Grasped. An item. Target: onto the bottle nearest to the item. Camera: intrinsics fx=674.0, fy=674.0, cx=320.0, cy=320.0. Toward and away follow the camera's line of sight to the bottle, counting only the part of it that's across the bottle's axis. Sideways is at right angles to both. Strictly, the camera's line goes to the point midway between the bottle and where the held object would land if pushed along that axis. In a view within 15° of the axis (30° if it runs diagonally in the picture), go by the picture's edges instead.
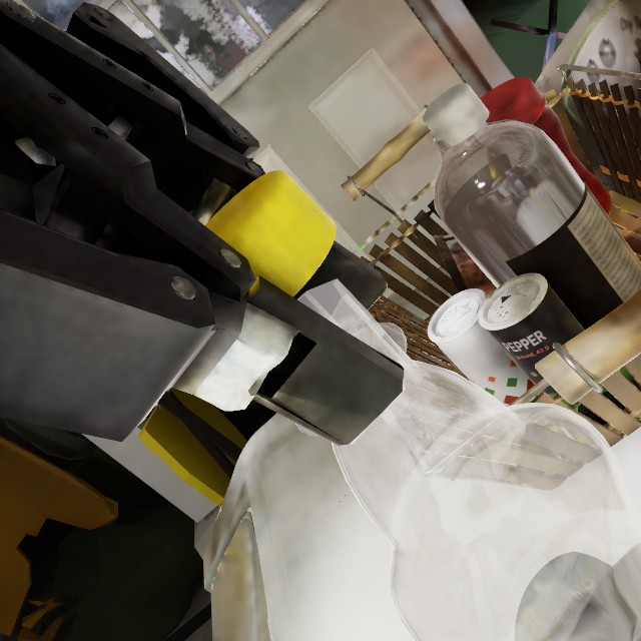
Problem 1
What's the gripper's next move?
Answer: Move the item 4.5 mm to the left. Then guide it straight on.
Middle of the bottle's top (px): (296, 326)
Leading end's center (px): (277, 277)
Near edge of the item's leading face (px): (296, 294)
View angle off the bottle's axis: 69.3°
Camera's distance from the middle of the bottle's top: 15.2 cm
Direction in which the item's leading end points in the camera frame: [0.66, 0.65, 0.37]
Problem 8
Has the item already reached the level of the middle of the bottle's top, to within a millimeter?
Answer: No
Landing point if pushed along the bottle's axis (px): (310, 311)
